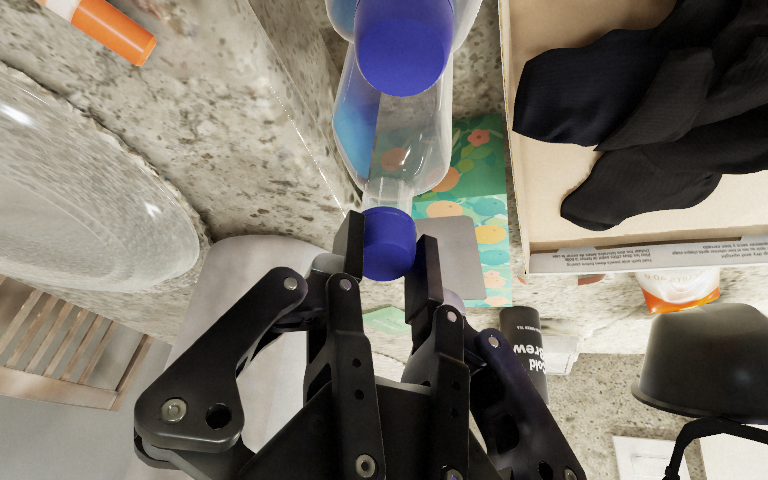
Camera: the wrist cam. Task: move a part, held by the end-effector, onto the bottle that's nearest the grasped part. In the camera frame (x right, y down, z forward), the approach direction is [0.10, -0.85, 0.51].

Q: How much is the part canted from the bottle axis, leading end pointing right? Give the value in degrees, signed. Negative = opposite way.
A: -5
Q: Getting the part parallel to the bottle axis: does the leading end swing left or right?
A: right
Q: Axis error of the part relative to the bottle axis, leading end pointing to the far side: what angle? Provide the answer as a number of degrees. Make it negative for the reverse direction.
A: +16
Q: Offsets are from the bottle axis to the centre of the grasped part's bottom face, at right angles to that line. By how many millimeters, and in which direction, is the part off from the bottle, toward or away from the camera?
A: 2 mm toward the camera
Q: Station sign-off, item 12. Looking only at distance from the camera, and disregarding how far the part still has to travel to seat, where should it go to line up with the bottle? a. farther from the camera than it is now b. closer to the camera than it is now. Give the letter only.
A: a
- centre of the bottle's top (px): (384, 220)
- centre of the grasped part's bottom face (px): (383, 230)
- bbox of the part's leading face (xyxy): [350, 204, 416, 253]
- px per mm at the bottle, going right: 2.0
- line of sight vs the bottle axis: 56 degrees
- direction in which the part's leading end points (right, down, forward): [-0.01, -0.69, 0.72]
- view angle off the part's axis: 42 degrees
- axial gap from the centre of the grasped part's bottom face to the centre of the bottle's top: 7 mm
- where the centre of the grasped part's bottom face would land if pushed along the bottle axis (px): (384, 217)
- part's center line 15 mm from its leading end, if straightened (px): (380, 257)
